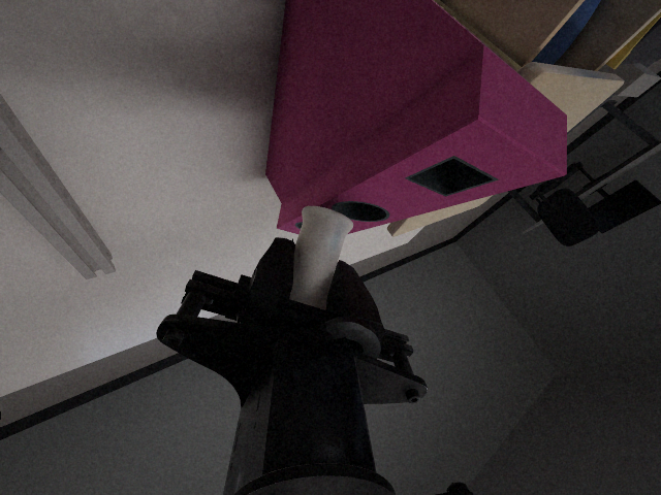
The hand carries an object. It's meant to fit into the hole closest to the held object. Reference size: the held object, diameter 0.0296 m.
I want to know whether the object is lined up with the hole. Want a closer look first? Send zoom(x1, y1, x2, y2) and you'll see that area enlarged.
zoom(250, 140, 440, 330)
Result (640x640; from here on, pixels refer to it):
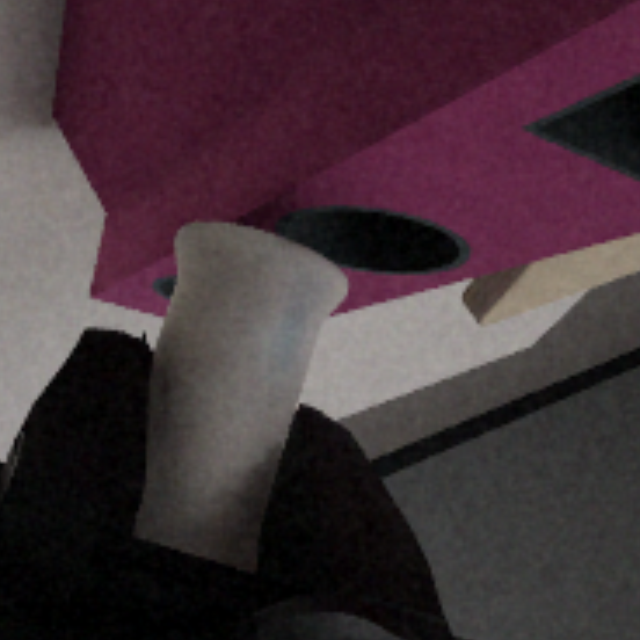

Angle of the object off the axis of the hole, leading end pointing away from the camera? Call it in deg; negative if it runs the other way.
0.5

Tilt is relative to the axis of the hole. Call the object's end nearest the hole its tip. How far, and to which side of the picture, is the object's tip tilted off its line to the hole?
7.4° to the right

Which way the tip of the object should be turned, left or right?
It should be turned to the left.

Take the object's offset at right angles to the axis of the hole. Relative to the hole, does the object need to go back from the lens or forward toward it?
Back from the lens, 6.9 mm.

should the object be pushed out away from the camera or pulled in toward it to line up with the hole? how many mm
pushed out away from the camera, 6.9 mm
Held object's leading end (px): x=263, y=258
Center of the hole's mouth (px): x=371, y=243
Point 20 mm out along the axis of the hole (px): x=354, y=354
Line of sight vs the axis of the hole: 71.1°
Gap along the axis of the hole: 8.0 mm
